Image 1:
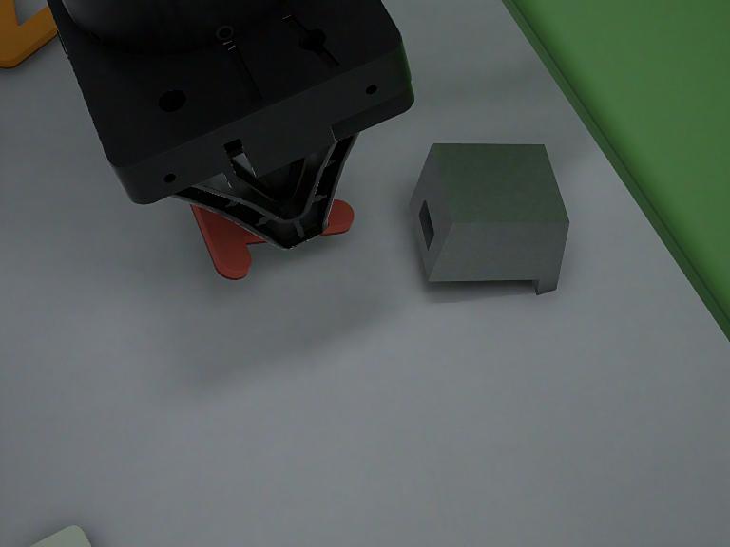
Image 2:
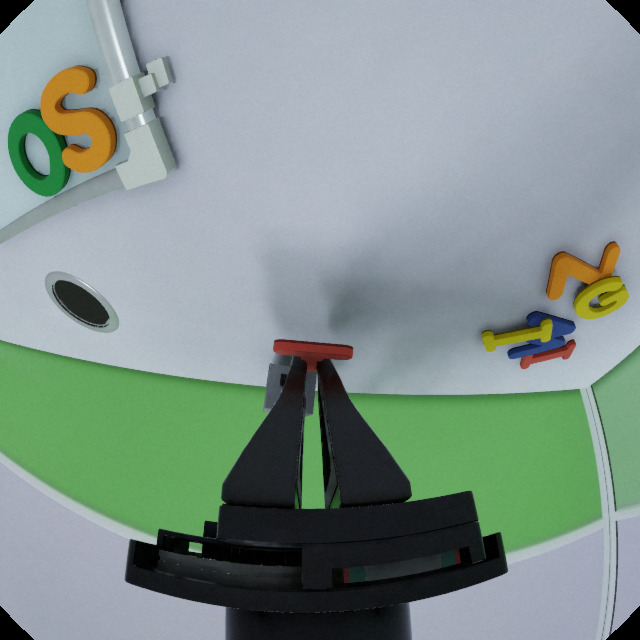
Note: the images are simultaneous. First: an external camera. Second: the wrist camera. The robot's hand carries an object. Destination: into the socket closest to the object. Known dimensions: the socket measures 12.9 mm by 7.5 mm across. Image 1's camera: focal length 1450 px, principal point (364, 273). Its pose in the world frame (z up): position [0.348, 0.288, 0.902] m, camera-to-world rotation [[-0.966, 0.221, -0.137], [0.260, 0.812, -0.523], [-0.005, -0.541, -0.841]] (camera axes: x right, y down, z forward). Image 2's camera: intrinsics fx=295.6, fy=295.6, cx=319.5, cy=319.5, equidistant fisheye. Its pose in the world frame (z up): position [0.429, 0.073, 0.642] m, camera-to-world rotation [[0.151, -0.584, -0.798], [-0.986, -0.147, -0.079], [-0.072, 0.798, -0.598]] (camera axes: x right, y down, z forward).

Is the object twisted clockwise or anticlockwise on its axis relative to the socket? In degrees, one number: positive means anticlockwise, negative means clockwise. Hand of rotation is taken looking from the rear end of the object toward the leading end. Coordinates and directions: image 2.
1
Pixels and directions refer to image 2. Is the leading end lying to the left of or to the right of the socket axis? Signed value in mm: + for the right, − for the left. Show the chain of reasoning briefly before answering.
Leading end at (311, 368), socket at (291, 381)
Gap along the axis ≈ 19.0 mm
Pushed straight in, it lands at (305, 375)
Its miss has a component of 13.7 px to the right
Scale that way ≈ 1.72 px/mm
Offset = 13.7 / 1.72 = 8.0 mm
Answer: 8.0
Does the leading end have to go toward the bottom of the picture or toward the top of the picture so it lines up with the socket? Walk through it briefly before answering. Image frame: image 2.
Leading end at (311, 368), socket at (291, 381)
Gap along the axis ≈ 19.0 mm
Pushed straight in, it lands at (305, 375)
Its miss has a component of 7.0 px toward the top of the picture
Scale that way ≈ 1.69 px/mm
Offset = 7.0 / 1.69 = 4.1 mm
Answer: down
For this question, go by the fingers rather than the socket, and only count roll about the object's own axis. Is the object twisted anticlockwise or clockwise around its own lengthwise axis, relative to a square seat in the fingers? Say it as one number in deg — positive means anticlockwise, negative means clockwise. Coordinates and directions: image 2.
-5
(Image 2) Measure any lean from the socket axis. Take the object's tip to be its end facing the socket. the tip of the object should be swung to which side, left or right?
left
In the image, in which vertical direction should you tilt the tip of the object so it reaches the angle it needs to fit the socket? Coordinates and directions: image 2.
Down
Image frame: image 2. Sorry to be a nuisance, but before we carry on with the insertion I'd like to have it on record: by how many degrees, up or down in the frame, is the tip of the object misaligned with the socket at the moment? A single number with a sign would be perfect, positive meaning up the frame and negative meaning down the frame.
+2°
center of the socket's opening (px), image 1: (426, 224)
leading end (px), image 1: (352, 214)
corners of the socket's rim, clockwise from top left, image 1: (425, 197), (434, 234), (427, 251), (418, 214)
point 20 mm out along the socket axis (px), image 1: (357, 224)
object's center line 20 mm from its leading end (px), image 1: (286, 221)
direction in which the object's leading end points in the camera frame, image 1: [0.90, -0.13, 0.42]
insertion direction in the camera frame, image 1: [0.96, -0.02, 0.28]
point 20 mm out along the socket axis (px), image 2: (296, 374)
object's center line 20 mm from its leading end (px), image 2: (311, 360)
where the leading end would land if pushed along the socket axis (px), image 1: (416, 213)
